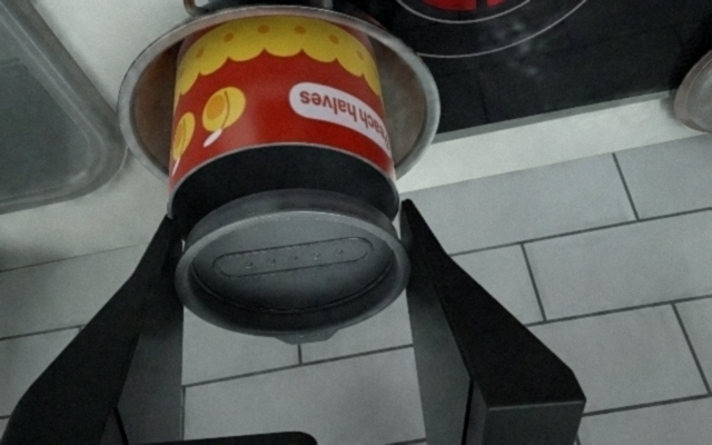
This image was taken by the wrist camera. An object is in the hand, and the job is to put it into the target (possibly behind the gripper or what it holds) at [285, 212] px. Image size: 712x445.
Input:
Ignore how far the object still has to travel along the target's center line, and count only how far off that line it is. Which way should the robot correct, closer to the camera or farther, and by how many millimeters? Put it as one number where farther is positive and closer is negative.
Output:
-8.3 mm
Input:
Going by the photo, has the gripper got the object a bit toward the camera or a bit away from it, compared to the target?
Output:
A bit away from the camera, 8.3 mm.
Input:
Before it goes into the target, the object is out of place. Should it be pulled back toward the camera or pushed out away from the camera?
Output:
Pulled back
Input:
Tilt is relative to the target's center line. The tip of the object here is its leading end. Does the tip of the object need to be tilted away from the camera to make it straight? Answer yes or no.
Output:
no
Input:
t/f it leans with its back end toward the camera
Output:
true
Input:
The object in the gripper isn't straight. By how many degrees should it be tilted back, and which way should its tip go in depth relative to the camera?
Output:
5°, tip toward the camera
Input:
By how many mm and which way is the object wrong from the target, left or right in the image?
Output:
1.3 mm right
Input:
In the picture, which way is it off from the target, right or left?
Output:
right
